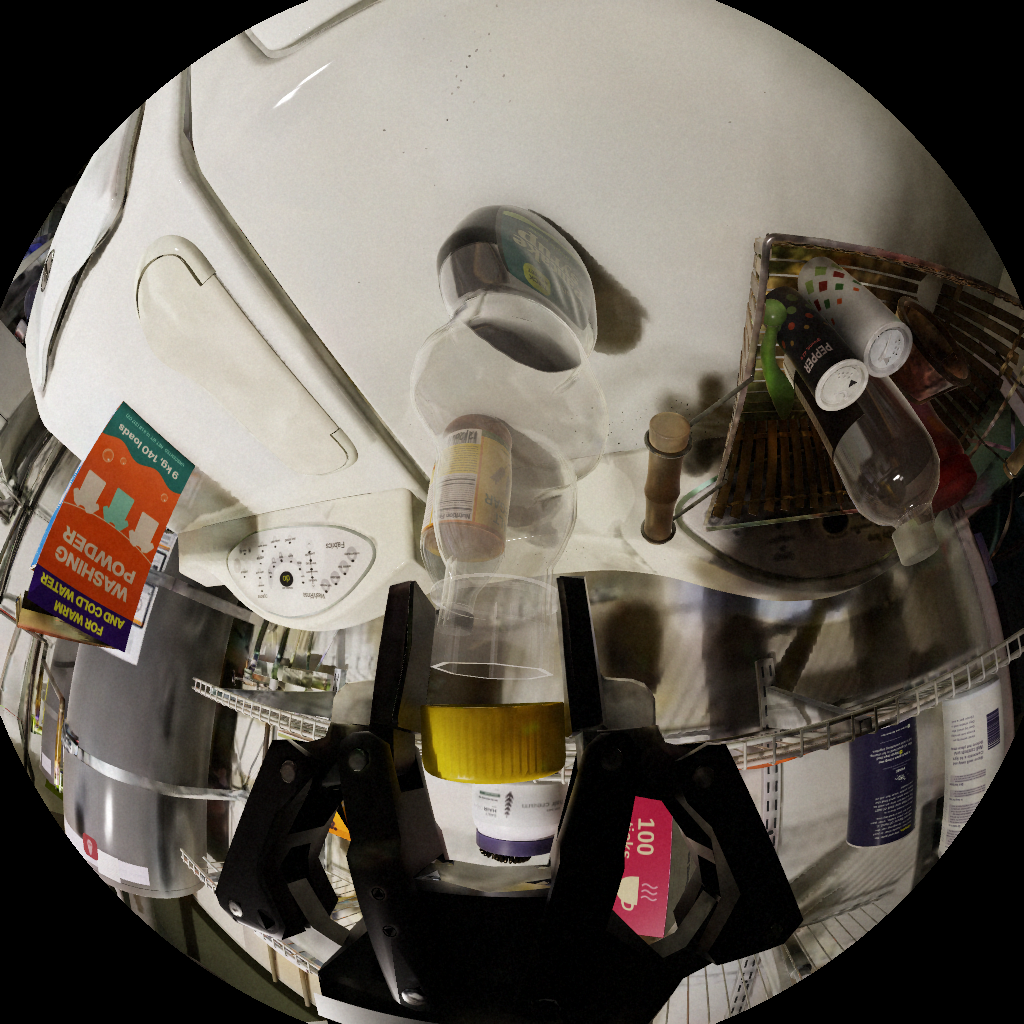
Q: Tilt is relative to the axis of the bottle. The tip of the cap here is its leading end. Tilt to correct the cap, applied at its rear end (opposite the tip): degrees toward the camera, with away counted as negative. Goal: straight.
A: 3°
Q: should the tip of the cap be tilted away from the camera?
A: yes
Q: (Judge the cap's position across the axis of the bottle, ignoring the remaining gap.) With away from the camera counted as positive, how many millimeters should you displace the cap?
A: -5 mm
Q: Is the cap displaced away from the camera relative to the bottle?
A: Yes
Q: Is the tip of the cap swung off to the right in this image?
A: No.
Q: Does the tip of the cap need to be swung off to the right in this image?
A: Yes.
